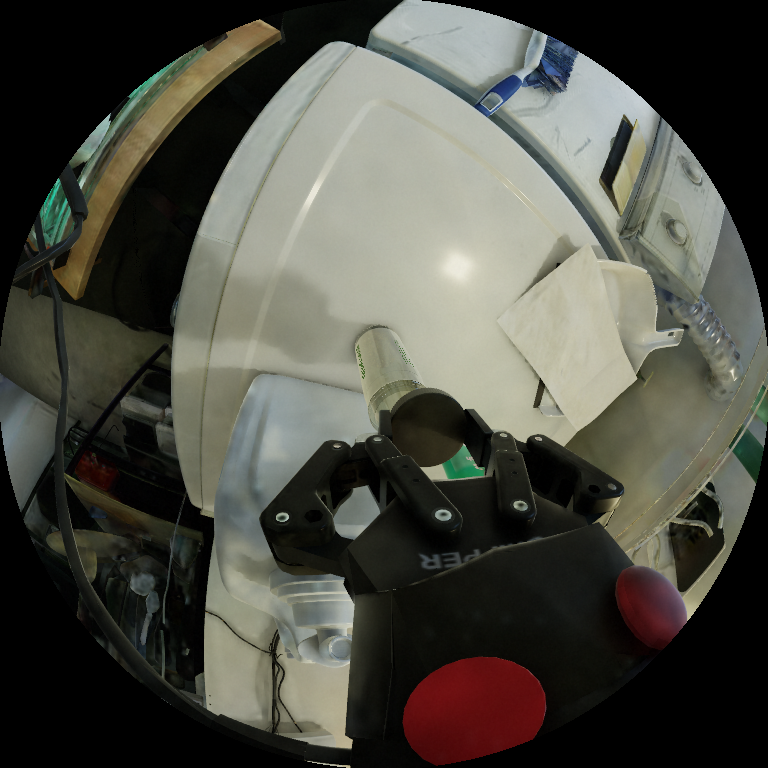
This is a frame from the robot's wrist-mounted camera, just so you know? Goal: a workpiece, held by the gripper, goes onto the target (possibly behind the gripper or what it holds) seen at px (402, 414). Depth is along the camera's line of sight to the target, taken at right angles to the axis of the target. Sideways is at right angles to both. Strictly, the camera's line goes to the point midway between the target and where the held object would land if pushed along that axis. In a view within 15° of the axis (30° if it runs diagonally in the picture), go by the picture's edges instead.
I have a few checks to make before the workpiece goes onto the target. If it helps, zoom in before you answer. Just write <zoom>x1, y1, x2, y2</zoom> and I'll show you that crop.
<zoom>360, 320, 520, 480</zoom>
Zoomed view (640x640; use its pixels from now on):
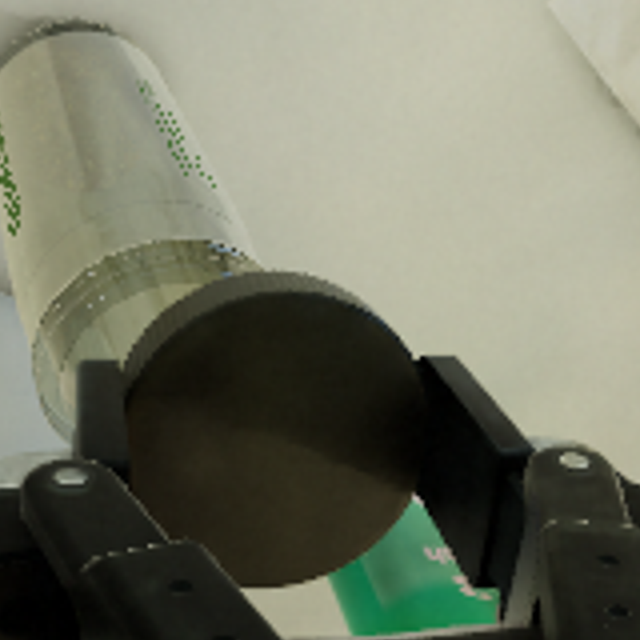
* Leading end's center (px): (262, 419)
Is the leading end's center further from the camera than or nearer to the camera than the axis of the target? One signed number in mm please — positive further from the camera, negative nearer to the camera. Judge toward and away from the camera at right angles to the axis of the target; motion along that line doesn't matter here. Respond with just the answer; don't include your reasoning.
5
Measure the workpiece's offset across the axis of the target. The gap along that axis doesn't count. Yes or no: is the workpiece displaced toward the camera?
No
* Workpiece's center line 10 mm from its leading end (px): (274, 443)
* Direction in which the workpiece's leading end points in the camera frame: [-0.04, -0.22, 0.97]
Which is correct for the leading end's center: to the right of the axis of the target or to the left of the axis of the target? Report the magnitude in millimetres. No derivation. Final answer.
Right, 12 mm
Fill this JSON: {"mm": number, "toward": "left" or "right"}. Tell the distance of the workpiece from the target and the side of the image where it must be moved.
{"mm": 12, "toward": "left"}
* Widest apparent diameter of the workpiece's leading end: 308 px
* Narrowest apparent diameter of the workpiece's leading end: 278 px
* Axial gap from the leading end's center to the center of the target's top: 13 mm
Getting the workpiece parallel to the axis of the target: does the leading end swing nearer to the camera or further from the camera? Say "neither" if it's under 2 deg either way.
Nearer
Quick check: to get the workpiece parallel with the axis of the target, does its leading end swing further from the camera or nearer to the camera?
Nearer
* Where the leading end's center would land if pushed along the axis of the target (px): (241, 370)
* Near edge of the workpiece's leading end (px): (208, 281)
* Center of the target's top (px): (171, 377)
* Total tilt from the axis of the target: 23.2 deg
